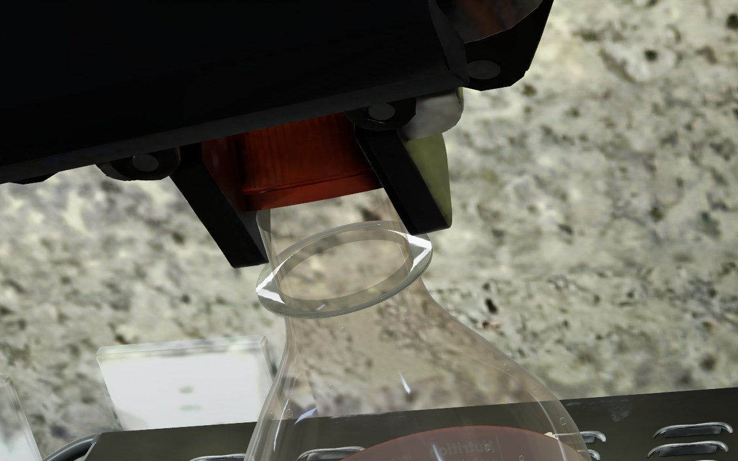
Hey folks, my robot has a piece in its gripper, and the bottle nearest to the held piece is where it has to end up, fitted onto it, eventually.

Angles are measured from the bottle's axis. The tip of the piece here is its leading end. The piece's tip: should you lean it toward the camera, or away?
away

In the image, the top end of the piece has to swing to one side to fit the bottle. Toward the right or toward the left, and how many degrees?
Toward the left, 6°

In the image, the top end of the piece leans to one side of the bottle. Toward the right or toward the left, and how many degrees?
Toward the right, 6°

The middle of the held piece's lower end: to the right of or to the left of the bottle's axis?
right

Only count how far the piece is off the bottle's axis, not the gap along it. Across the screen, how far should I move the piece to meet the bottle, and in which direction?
0.7 mm to the left

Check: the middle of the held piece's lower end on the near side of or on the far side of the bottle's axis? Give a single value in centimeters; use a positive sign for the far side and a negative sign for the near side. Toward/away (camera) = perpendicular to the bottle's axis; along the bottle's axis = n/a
0.04
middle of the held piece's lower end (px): (326, 195)
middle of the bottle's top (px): (342, 263)
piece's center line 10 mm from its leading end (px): (315, 140)
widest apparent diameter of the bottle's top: 181 px
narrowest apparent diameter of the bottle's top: 80 px
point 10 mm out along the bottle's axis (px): (328, 215)
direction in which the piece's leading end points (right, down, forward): [0.18, 0.98, 0.06]
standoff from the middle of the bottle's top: 1.36 cm
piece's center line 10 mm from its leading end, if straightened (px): (311, 146)
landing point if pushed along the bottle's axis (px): (345, 261)
